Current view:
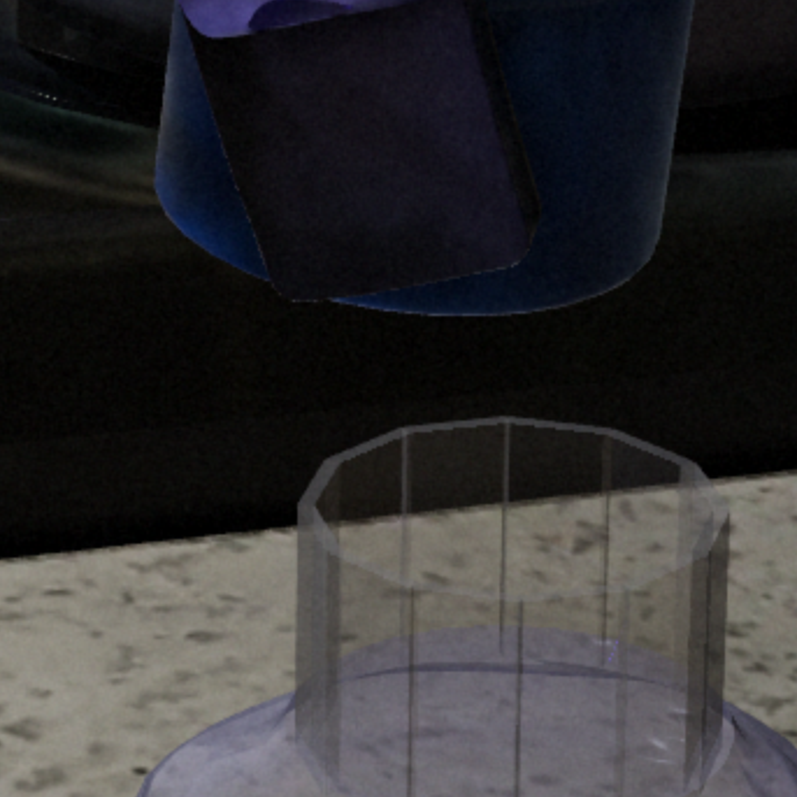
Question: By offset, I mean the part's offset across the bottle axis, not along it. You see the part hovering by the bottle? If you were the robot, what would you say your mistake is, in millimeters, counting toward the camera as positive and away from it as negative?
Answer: +1.1 mm
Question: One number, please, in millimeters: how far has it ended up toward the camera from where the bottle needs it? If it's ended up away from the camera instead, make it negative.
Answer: +1.1 mm
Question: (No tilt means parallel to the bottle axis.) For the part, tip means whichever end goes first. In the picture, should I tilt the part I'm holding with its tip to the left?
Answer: No
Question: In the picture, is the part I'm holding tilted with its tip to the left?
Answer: Yes
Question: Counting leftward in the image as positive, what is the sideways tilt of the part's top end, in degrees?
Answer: -6°
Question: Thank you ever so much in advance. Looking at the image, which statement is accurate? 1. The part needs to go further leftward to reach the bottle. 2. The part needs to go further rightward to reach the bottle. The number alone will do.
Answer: 2
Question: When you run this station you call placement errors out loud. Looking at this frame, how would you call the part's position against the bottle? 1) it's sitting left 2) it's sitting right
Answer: 1
